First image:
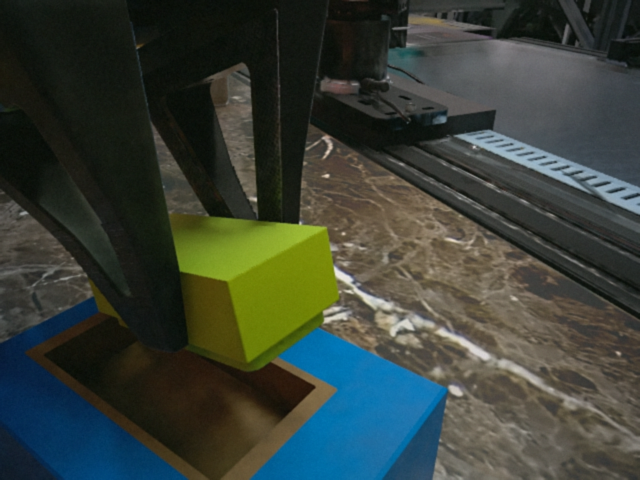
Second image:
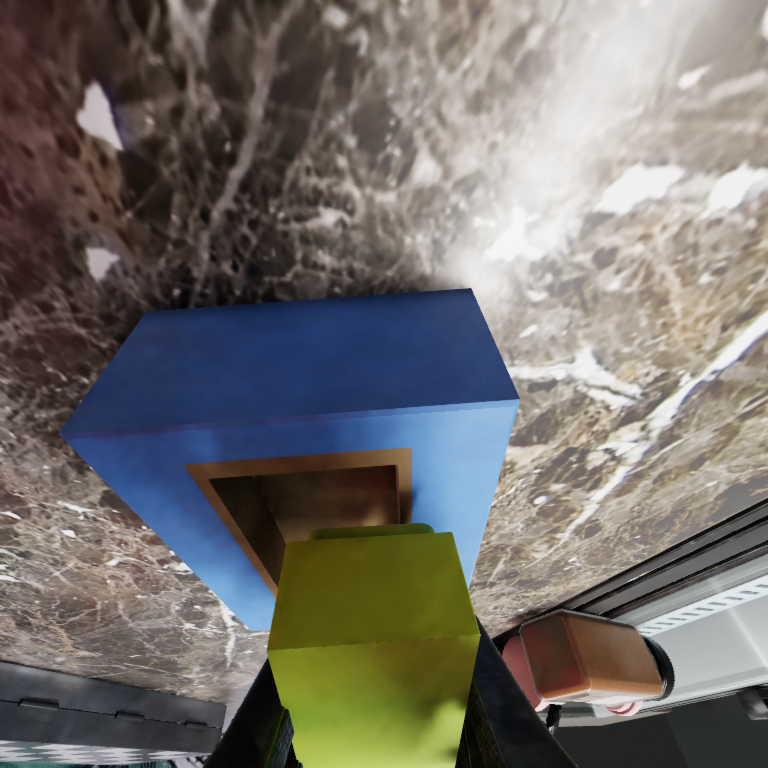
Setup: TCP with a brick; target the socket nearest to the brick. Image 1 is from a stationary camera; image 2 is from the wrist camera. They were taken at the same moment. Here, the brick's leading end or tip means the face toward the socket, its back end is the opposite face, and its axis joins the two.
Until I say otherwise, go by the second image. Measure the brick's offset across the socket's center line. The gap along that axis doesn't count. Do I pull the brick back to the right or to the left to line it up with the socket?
left
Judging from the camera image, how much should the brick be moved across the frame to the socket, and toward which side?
10.8 mm toward the left
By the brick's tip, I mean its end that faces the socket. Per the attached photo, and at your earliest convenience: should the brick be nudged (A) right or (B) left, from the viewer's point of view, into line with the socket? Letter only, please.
B
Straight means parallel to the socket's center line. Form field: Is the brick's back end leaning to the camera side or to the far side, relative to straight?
The back end leans 15° to the camera side.
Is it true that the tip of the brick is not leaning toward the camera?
Yes
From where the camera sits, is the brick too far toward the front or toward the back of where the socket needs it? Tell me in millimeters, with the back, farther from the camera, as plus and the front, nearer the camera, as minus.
+5.0 mm
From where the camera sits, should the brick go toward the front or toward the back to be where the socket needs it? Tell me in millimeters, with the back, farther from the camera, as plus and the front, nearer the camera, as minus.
-5.0 mm
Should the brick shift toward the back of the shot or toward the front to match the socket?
Toward the front
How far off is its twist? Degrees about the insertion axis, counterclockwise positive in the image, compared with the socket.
-3
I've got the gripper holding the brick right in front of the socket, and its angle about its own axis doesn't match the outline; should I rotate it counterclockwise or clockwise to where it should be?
Rotate it 3° counterclockwise.
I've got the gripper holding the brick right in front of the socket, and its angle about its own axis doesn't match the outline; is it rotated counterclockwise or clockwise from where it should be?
It's rotated 3° clockwise from where it should be.
